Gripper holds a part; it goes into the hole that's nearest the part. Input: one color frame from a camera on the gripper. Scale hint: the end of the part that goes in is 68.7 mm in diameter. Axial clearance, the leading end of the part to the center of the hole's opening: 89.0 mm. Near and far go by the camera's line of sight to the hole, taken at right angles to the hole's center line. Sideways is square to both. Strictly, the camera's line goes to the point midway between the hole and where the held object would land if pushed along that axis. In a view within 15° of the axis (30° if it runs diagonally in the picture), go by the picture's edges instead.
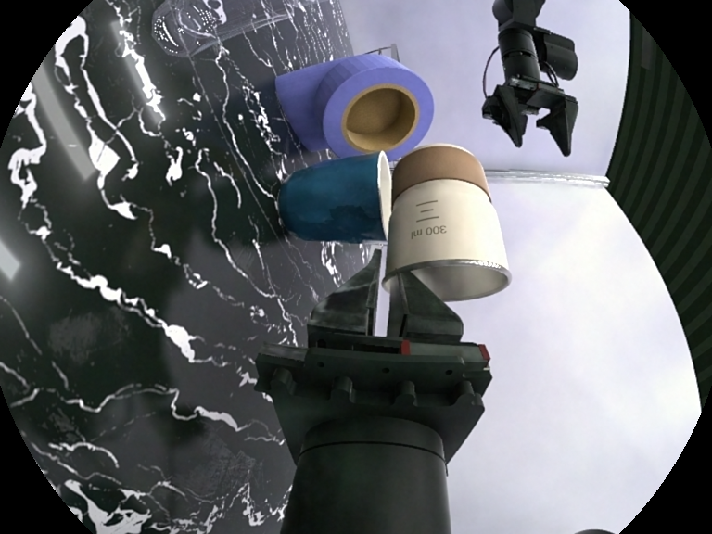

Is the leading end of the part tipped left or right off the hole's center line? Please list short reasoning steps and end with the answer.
Leading end at [437, 173]
50 mm back along its center line: [443, 233]
If it were straight, that would be at [472, 225]
The difference has a component of 28.6 px left
At about 1.53 px/mm, that's 28.6 / 1.53 = 18.7 mm
Its back end leans asin(18.7 / 50) = 22° that way, so its leading end points right
Final answer: Right

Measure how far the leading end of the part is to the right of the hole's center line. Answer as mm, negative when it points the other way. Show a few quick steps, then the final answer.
Leading end at [437, 173], hole at [382, 120]
Gap along the axis ≈ 89.0 mm
Pushed straight in, it lands at [391, 116]
Its miss has a component of 10.1 px right
Scale that way ≈ 1.02 px/mm
Offset = 10.1 / 1.02 = 9.9 mm
Final answer: 9.9

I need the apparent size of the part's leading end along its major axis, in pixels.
85

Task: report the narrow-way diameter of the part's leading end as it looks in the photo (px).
56

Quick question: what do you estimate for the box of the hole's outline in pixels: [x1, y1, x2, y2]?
[346, 87, 415, 149]

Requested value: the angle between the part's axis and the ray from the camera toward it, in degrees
49

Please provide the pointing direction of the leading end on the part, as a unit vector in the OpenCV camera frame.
[0.07, -0.94, 0.34]

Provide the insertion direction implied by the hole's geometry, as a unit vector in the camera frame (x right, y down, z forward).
[-0.29, -0.84, 0.46]

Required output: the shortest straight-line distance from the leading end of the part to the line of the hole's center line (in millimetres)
10.2
